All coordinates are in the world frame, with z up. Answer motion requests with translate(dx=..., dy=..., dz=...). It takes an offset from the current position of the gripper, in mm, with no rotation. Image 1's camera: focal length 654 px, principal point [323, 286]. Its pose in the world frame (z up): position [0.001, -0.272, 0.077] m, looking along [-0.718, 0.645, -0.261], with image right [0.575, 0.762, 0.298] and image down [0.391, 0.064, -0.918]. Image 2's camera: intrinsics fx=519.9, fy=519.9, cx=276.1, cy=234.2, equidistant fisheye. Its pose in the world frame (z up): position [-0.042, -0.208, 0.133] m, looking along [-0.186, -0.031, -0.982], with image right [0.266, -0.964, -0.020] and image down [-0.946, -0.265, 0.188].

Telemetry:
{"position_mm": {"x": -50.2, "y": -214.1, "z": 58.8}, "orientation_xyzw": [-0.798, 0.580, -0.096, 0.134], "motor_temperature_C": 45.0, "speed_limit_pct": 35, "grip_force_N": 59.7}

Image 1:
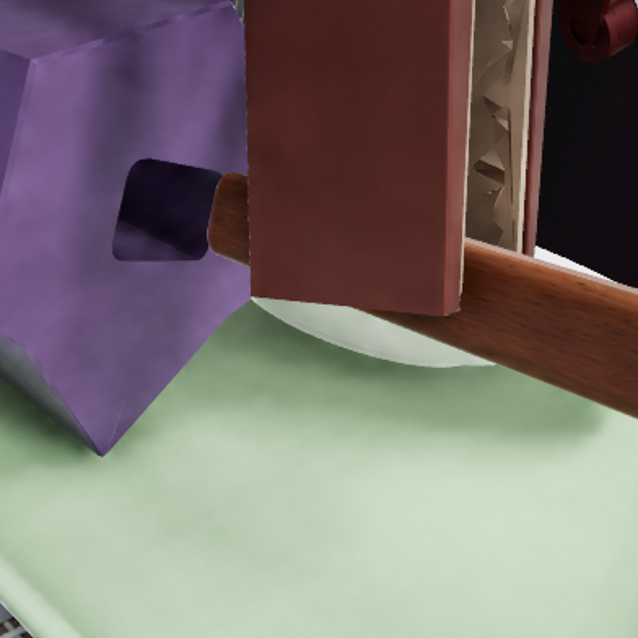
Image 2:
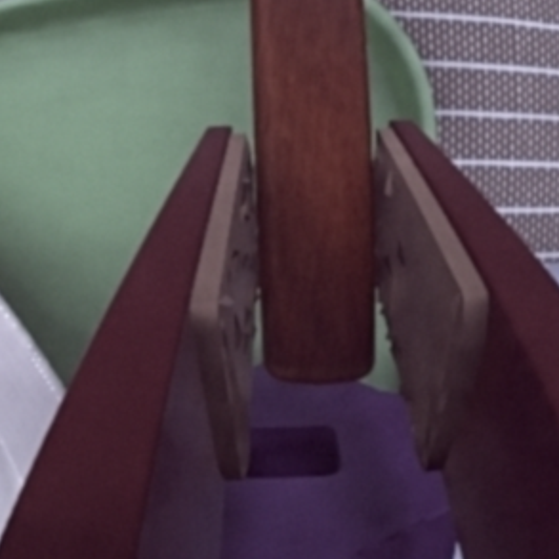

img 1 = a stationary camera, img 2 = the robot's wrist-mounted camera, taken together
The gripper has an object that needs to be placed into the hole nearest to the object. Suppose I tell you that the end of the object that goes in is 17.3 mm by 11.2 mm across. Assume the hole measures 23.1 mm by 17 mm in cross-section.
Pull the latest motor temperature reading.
45.0 C
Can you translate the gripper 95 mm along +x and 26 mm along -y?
translate(dx=95.0, dy=-26.0, dz=0.0)
